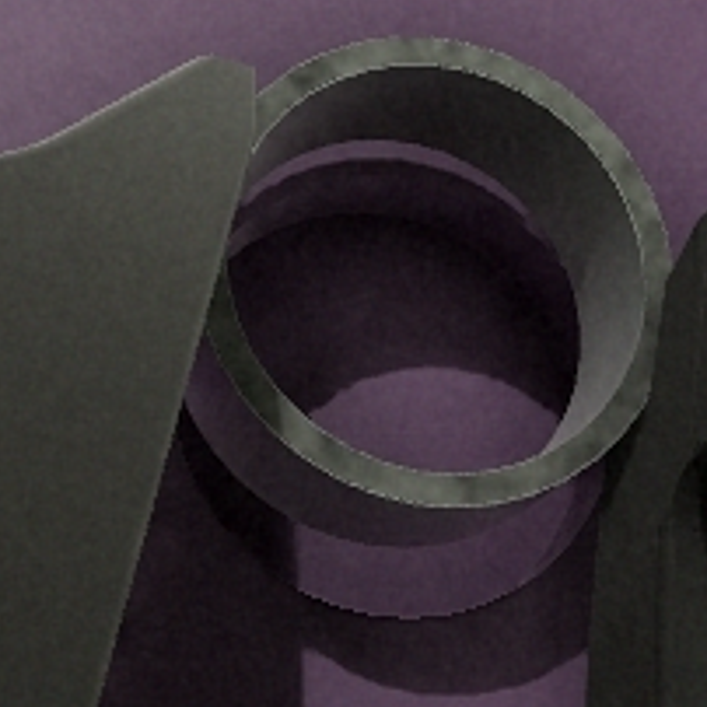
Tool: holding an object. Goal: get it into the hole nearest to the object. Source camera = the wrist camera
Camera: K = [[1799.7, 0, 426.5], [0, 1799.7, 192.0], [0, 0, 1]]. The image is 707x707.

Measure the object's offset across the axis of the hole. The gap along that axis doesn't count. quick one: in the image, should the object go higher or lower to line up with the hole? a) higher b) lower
b
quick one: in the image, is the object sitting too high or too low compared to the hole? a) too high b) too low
a
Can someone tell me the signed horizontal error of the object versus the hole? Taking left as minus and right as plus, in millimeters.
-1 mm
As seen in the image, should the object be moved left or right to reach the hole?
Right
